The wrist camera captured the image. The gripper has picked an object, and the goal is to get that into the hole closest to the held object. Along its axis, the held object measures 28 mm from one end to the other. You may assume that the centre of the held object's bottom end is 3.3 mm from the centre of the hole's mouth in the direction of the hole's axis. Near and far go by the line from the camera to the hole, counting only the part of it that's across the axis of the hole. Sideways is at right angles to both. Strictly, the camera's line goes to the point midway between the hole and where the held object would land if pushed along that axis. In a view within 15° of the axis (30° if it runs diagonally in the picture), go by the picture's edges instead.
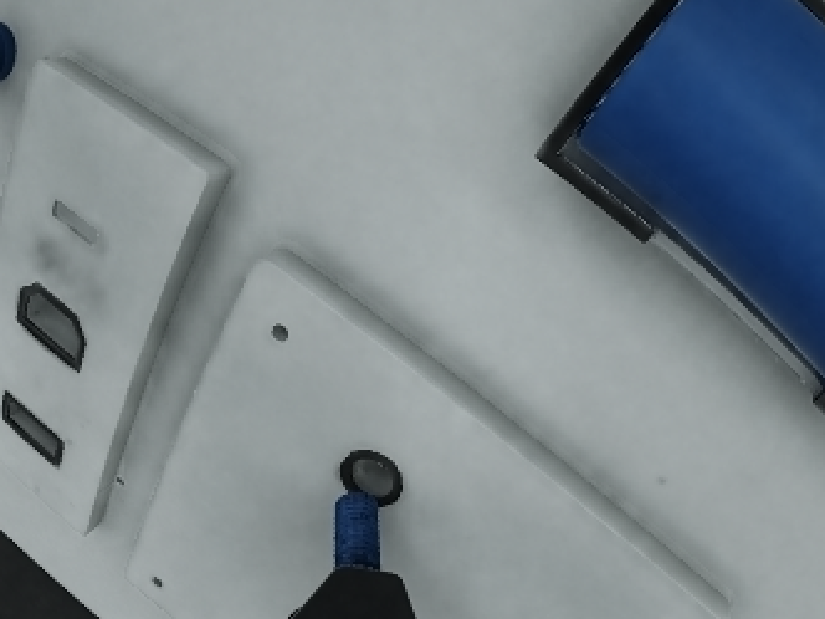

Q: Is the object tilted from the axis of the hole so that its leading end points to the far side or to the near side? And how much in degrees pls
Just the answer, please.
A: 0°
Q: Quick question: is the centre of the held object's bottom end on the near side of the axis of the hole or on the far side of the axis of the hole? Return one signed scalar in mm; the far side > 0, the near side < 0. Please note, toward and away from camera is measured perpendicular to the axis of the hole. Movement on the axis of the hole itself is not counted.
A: 4
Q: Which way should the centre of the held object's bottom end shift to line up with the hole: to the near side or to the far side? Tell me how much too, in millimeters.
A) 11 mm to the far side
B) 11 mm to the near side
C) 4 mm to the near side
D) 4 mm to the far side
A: C
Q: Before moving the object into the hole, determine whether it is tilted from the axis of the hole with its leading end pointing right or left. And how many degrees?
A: 26° left
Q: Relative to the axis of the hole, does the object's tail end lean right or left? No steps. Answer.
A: Right
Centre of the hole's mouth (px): (371, 479)
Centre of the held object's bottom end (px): (356, 504)
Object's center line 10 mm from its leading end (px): (355, 547)
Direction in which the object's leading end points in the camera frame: [-0.04, -0.75, 0.66]
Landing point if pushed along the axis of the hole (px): (363, 495)
